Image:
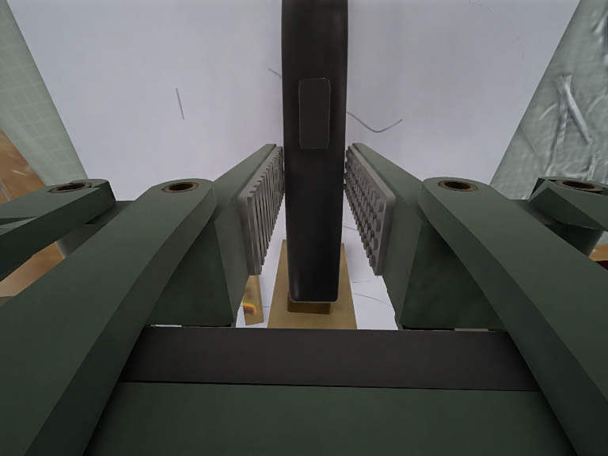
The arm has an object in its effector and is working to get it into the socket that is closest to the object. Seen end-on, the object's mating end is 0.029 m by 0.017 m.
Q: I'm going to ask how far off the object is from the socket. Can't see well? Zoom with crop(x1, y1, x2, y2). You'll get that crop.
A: crop(190, 150, 430, 390)
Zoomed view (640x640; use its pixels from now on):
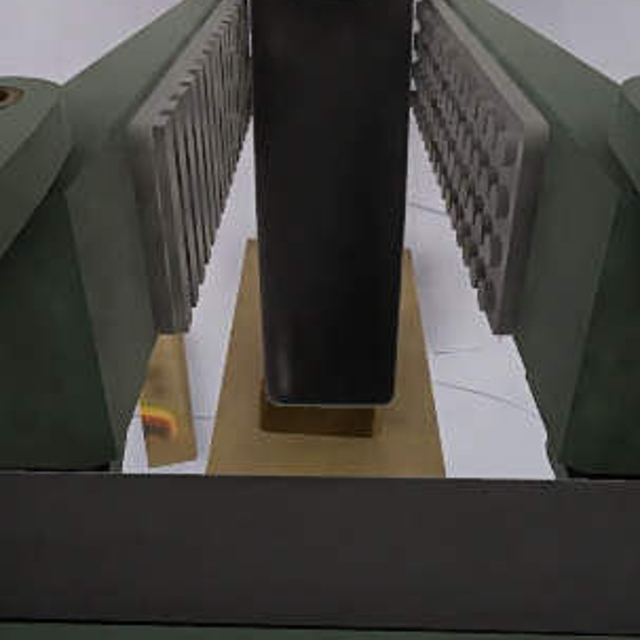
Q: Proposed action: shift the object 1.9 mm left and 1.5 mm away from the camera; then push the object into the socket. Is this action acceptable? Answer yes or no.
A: No. Swing the object's back end 4° right and 7° towards the camera, pivoting on its leading end. Then make that move, and slide it straight in.
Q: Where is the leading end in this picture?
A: (329, 383)
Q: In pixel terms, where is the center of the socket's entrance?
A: (319, 404)
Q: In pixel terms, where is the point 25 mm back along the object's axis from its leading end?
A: (329, 293)
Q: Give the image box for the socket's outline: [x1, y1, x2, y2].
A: [254, 373, 383, 439]
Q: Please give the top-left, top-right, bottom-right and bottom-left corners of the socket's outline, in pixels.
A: (261, 373), (379, 380), (383, 439), (254, 431)
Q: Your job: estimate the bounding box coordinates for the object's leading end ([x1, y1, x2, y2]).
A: [265, 359, 394, 409]
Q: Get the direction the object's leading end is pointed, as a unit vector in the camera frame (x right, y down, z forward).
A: [0.02, 0.89, 0.45]
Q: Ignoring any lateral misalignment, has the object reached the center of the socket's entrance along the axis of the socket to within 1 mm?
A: no
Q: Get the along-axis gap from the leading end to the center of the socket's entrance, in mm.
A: 9.5
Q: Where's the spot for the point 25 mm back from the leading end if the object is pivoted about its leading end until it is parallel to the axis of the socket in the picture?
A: (337, 302)
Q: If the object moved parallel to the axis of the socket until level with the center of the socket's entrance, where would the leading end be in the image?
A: (327, 410)
